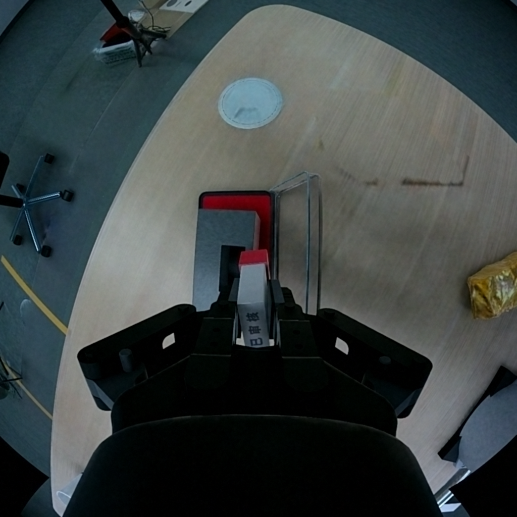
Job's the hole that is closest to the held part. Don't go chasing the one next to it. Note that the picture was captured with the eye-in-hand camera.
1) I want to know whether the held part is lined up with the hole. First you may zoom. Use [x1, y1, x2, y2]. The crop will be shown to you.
[200, 210, 340, 350]
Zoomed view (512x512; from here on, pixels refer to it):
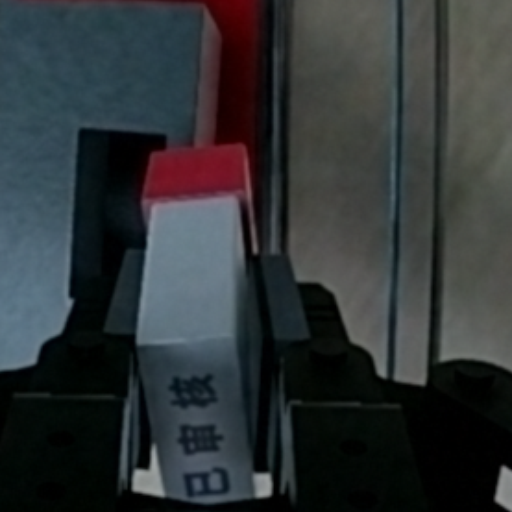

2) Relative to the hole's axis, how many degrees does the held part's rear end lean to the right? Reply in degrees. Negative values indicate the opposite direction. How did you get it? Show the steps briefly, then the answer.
Leading end at (208, 232)
50 mm back along its center line: (202, 380)
If it were straight, that would be at (180, 259)
The difference has a component of 18.8 px to the right
At about 6.63 px/mm, that's 18.8 / 6.63 = 2.8 mm
Its rear end leans asin(2.8 / 50) = 3° that way, so its leading end points to the left
Answer: +3

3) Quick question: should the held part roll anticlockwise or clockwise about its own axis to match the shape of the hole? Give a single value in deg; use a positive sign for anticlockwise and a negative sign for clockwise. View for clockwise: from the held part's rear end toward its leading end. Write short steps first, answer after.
Across its leading end, its midline runs from (163, 236) to (254, 227)
Matched to the hole, that would run from (162, 229) to (254, 234)
So it's rolled about 9° anticlockwise
Answer: -9

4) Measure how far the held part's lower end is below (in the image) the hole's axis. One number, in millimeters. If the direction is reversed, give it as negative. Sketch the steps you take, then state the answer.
Leading end at (208, 232), hole at (116, 217)
Gap along the axis ≈ 15.8 mm
Pushed straight in, it lands at (214, 226)
Its miss has a component of 7.9 px toward the bottom of the picture
Scale that way ≈ 4.59 px/mm
Offset = 7.9 / 4.59 = 1.7 mm
Answer: +1.7

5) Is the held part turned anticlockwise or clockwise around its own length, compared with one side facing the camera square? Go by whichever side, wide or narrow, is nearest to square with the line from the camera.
Anticlockwise

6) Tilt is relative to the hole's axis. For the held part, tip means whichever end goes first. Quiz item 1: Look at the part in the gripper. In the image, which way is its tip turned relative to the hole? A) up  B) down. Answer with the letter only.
A

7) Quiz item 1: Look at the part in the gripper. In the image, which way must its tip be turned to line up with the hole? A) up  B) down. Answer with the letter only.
B
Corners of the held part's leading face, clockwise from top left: (150, 151), (245, 142), (262, 306), (175, 314)
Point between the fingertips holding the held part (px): (205, 320)
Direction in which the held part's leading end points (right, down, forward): [0.01, -0.40, 0.91]
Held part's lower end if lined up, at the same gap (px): (102, 222)
